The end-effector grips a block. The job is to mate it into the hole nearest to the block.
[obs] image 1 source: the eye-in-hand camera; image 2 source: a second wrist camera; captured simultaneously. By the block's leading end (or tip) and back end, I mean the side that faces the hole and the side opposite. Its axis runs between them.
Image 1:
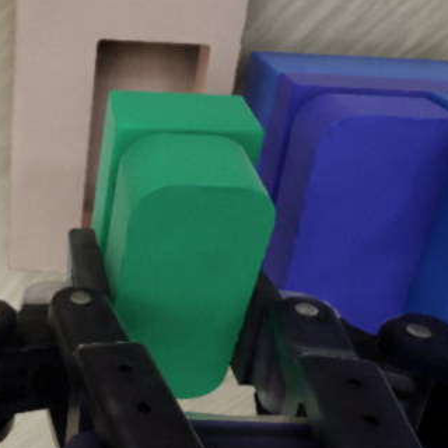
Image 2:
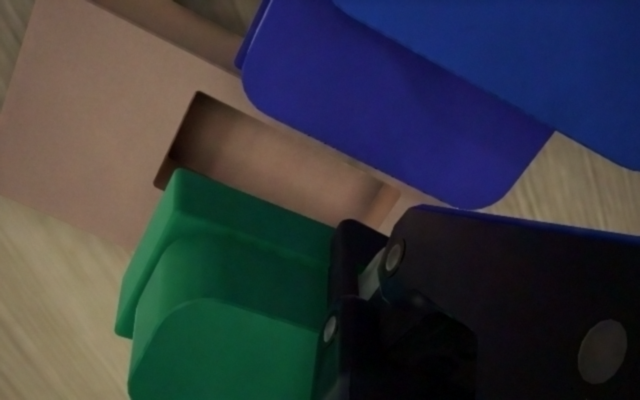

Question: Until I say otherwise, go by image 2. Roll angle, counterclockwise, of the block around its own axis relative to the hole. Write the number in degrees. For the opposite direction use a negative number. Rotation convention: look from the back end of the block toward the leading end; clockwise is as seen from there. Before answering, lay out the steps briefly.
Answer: Across its leading end, its midline runs from (147, 225) to (389, 309)
Matched to the hole, that would run from (146, 227) to (390, 308)
So it's rolled about 1° clockwise
=> -1
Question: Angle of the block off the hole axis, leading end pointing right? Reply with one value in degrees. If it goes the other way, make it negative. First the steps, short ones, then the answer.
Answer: Leading end at (277, 271)
30 mm back along its center line: (295, 362)
If it were straight, that would be at (265, 363)
The difference has a component of 29.6 px right
At about 5.22 px/mm, that's 29.6 / 5.22 = 5.7 mm
Its back end leans asin(5.7 / 30) = 11° that way, so its leading end points left
=> -11
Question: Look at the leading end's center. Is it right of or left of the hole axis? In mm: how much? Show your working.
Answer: Leading end at (277, 271), hole at (277, 188)
Gap along the axis ≈ 40.1 mm
Pushed straight in, it lands at (288, 188)
Its miss has a component of 11.2 px right
Scale that way ≈ 3.51 px/mm
Offset = 11.2 / 3.51 = 3.2 mm
=> 3.2 mm right
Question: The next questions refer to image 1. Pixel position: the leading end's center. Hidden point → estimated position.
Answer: (154, 204)
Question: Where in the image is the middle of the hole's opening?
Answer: (141, 146)
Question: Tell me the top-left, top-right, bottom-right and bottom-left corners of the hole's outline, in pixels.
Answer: (97, 38), (211, 44), (180, 241), (80, 233)
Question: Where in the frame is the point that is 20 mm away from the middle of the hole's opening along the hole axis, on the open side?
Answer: (145, 167)
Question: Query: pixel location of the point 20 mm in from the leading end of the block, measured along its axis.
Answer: (166, 251)
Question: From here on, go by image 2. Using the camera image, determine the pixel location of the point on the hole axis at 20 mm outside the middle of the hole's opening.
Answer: (271, 225)
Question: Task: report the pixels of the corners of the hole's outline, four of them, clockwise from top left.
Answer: (196, 88), (403, 191), (347, 274), (151, 185)
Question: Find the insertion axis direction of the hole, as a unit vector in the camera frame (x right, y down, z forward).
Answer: [0.02, -0.49, 0.87]
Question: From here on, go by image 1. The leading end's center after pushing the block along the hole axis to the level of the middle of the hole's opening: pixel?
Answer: (145, 155)
